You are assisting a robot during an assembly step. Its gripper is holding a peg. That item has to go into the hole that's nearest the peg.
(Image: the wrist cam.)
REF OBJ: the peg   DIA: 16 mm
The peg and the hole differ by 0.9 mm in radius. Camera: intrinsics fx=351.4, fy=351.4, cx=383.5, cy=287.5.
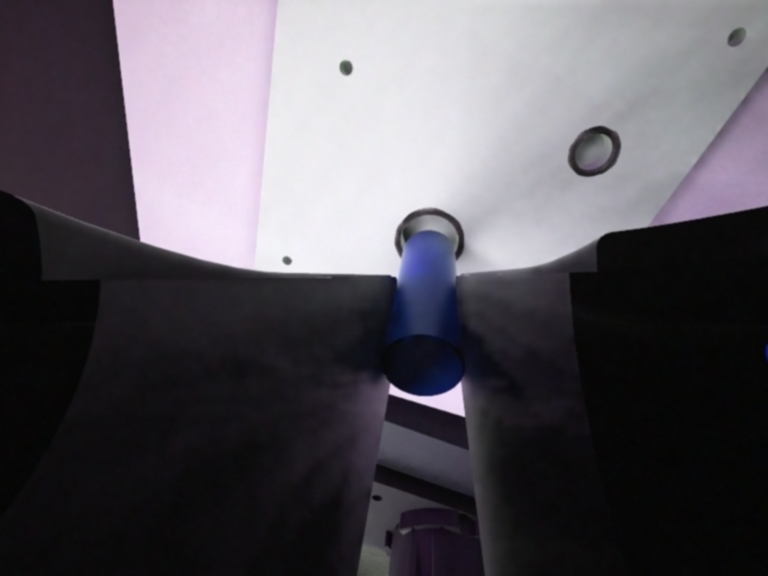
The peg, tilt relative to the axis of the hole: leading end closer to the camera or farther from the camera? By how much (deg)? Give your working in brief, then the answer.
If it were straight, the peg would be seen about 26° from end-on
It's seen about 26° from end-on
Its tail end leans 26 - 26 = 0°
Answer: 0°
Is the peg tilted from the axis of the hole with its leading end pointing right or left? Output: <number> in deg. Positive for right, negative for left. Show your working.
Leading end at (428, 253)
30 mm back along its center line: (425, 309)
If it were straight, that would be at (425, 308)
The difference has a component of 0.2 px right
At about 4.24 px/mm, that's 0.2 / 4.24 = 0.0 mm
Its tail end leans asin(0.0 / 30) = 0° that way
Answer: 0
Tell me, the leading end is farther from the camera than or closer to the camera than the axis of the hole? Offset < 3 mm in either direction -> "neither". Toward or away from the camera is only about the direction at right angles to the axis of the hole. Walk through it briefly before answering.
Leading end at (428, 253), hole at (429, 242)
Gap along the axis ≈ 3.7 mm
Pushed straight in, it lands at (428, 248)
Its miss has a component of 6.2 px farther from the camera
Scale that way ≈ 2.89 px/mm
Offset = 6.2 / 2.89 = 2.1 mm
Answer: neither
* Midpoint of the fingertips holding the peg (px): (423, 290)
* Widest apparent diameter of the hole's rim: 58 px
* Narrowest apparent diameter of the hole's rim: 53 px
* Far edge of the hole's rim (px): (427, 267)
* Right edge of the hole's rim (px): (458, 243)
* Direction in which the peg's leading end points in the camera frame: [0.13, -0.52, 0.84]
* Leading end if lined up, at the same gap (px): (428, 247)
